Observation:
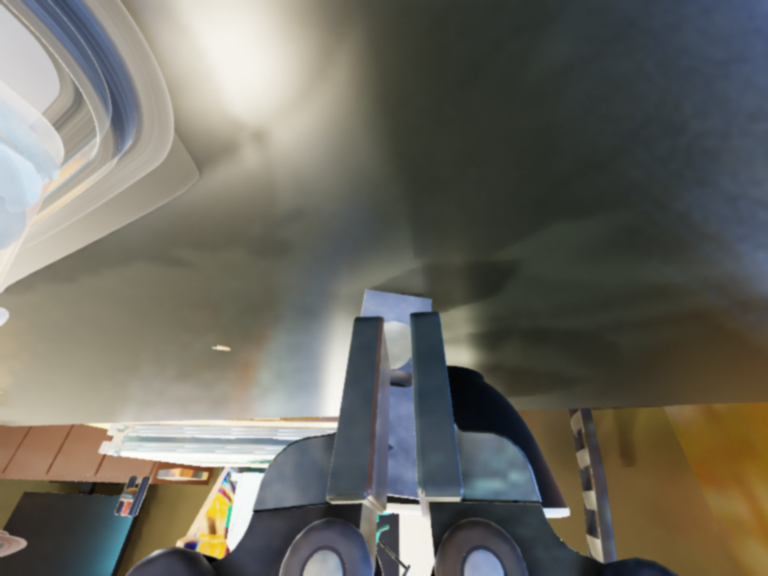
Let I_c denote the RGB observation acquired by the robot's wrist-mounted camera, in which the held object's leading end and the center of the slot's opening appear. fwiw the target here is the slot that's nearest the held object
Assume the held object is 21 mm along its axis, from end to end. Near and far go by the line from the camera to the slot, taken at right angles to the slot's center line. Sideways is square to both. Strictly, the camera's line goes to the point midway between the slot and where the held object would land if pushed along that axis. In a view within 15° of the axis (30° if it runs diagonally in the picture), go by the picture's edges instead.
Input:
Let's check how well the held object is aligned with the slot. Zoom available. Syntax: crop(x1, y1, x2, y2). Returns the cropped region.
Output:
crop(330, 300, 440, 410)
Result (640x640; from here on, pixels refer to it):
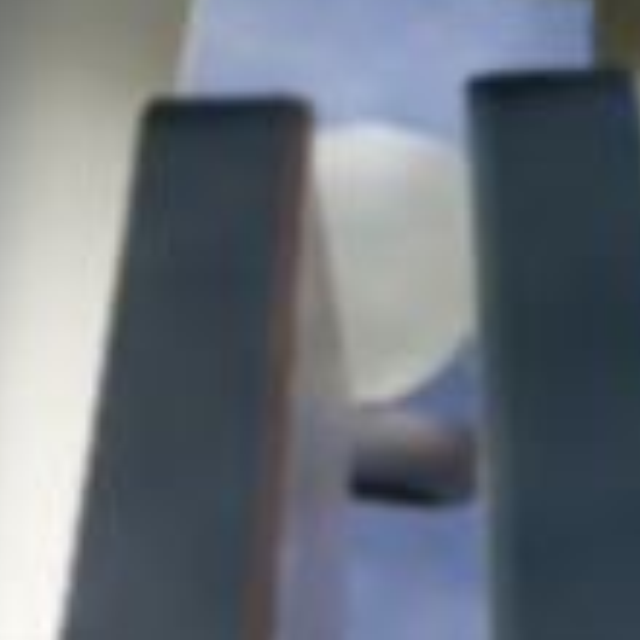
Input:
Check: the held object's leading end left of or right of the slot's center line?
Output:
left
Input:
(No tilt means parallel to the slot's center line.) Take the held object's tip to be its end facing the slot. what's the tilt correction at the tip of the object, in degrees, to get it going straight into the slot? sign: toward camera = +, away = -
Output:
-9°
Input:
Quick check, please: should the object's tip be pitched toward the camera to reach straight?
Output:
No
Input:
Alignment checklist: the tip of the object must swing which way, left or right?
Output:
left
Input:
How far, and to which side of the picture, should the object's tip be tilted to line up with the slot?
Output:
7° to the left
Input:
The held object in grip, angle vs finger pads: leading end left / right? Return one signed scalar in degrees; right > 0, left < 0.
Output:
-6
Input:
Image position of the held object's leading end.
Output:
(347, 396)
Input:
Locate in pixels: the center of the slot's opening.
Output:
(360, 450)
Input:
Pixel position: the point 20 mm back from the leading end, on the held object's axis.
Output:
(375, 142)
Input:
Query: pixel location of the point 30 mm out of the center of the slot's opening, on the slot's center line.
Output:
(454, 206)
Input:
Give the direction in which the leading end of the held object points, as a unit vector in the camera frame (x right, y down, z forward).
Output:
[-0.04, 0.70, 0.72]
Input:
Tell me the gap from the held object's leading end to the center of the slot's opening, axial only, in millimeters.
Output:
7.7 mm
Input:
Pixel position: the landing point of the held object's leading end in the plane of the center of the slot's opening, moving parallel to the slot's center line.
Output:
(330, 446)
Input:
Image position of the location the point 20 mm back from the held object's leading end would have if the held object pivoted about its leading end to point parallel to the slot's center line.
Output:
(405, 225)
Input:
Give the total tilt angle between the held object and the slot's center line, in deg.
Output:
11°
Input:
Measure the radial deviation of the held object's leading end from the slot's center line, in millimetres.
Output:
1.6 mm
